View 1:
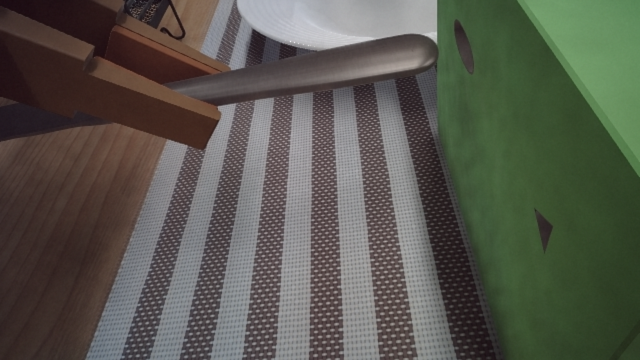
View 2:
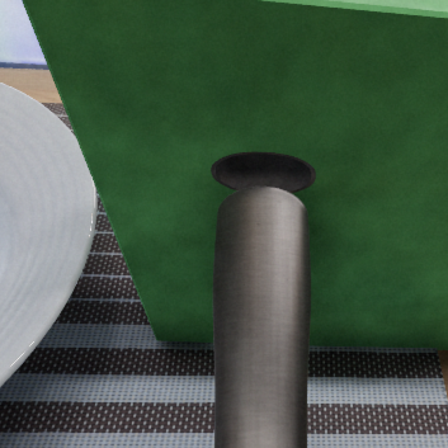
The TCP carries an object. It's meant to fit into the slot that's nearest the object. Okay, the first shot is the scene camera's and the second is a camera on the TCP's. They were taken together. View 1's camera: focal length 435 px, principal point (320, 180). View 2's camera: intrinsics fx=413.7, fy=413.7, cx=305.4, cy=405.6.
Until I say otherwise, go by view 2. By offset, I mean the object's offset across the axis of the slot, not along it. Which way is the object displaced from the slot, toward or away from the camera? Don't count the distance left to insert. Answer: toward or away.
toward
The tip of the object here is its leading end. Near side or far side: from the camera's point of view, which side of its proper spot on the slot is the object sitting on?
Near side
